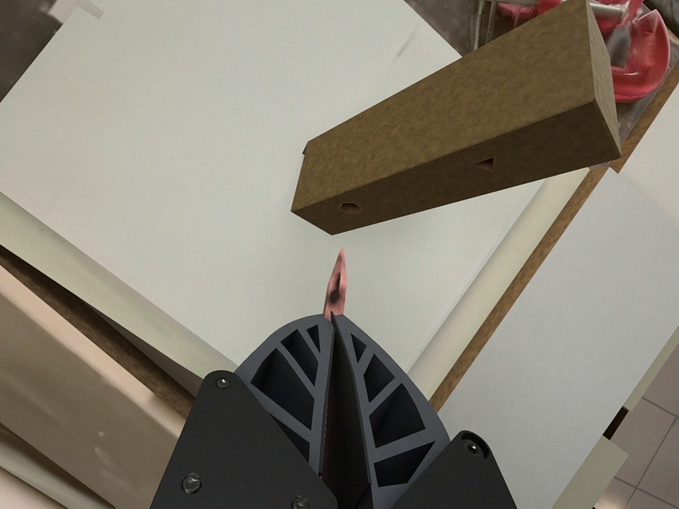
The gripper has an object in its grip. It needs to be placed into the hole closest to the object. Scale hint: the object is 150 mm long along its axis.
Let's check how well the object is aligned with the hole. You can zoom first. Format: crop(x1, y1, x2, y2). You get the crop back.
crop(250, 170, 420, 340)
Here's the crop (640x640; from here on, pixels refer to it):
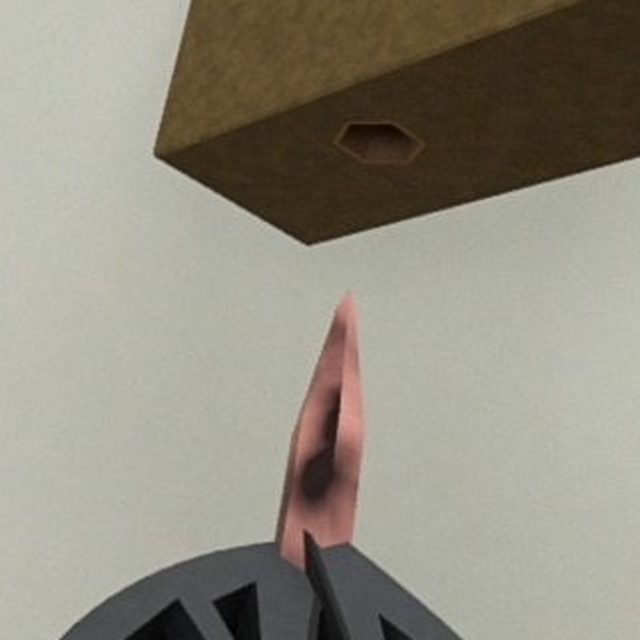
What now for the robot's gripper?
Swing the object's tail end 21.9° to the far side, pivoting on its leading end. Shift the object 2 mm to the far side. Then guide it straight in.
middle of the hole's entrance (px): (378, 143)
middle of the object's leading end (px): (348, 288)
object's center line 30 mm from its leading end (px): (315, 521)
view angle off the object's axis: 45.2°
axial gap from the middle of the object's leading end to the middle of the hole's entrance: 19 mm
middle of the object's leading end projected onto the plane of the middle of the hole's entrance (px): (377, 133)
